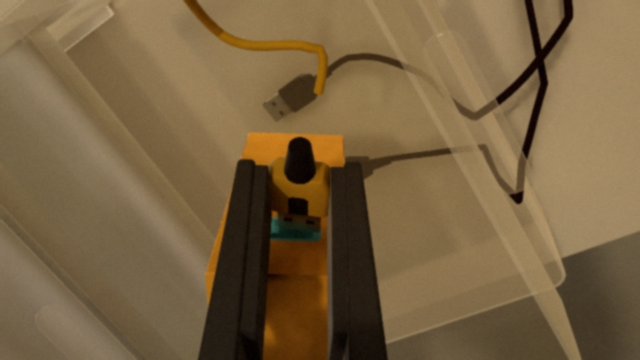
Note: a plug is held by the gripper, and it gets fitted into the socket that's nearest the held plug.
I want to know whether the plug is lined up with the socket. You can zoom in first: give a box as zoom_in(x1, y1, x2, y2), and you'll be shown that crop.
zoom_in(190, 60, 420, 290)
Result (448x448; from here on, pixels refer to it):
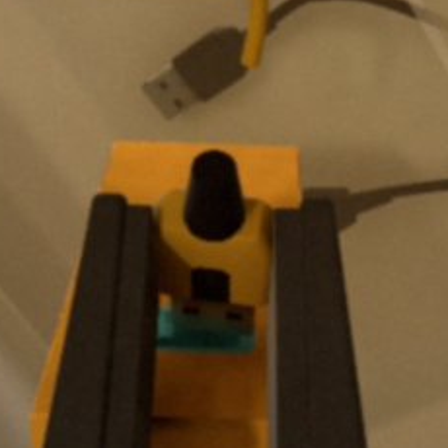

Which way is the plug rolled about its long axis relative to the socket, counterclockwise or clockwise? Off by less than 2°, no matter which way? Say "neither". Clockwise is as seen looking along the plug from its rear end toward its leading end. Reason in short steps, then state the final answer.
Across its leading end, its midline runs from (173, 313) to (255, 323)
Matched to the socket, that would run from (173, 316) to (256, 320)
So it's rolled about 6° clockwise
Answer: clockwise

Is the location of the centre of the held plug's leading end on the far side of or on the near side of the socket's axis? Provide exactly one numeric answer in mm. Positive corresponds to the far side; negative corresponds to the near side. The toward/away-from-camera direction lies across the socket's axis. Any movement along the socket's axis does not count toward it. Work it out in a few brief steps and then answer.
Leading end at (214, 318), socket at (180, 328)
Gap along the axis ≈ 3.1 mm
Pushed straight in, it lands at (214, 336)
Its miss has a component of 7.5 px to the near side
Scale that way ≈ 3.89 px/mm
Offset = 7.5 / 3.89 = 1.9 mm
Answer: -1.9

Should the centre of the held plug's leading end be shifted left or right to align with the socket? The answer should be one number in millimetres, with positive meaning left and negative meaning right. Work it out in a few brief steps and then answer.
Leading end at (214, 318), socket at (180, 328)
Gap along the axis ≈ 3.1 mm
Pushed straight in, it lands at (214, 336)
Its miss has a component of 34.5 px right
Scale that way ≈ 6.8 px/mm
Offset = 34.5 / 6.8 = 5.1 mm
Answer: 5.1

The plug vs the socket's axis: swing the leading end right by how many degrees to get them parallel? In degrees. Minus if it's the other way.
-1

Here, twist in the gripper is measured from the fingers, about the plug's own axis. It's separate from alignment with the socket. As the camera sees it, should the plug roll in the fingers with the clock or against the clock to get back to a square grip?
against the clock

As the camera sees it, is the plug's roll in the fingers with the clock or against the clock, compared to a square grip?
with the clock

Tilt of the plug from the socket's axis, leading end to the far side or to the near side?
far side

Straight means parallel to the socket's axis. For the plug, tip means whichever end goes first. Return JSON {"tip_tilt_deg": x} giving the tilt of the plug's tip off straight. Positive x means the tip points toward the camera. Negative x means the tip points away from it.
{"tip_tilt_deg": -30}
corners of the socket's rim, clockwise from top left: (122, 309), (241, 313), (240, 349), (115, 345)
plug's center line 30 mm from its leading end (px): (214, 210)
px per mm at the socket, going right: 6.8
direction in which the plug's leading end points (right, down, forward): [-0.03, 0.50, 0.86]
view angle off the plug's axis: 26°
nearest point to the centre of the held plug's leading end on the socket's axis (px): (179, 311)
